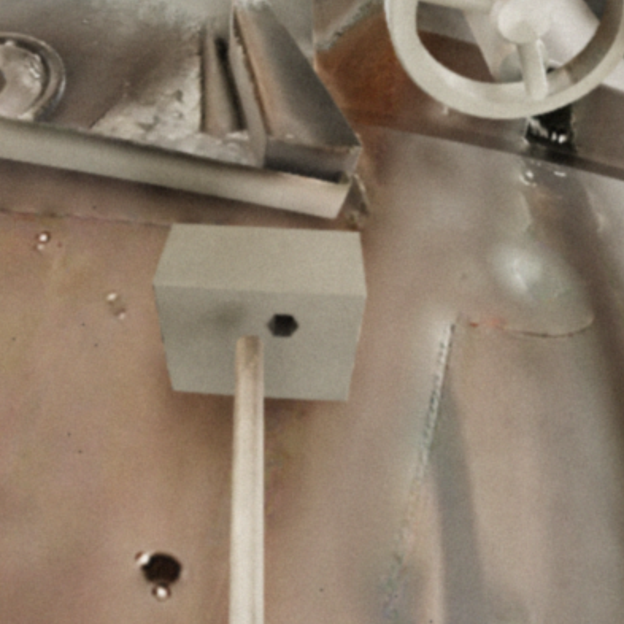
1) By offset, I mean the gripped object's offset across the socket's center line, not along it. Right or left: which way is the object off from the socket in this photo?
It's off to the left.
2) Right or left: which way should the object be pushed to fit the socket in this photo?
It should be pushed to the right.
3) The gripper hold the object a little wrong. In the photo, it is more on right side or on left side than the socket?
Left side
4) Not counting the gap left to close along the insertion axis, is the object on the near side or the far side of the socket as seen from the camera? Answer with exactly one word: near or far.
near
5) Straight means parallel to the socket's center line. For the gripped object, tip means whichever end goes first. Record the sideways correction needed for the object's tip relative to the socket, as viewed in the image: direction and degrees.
Right, 5°
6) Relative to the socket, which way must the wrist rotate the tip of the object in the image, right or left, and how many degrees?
Right, 5 degrees
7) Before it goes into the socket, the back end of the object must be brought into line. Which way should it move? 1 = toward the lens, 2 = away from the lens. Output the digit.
1
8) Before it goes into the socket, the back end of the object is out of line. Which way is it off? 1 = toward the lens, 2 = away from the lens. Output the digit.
2
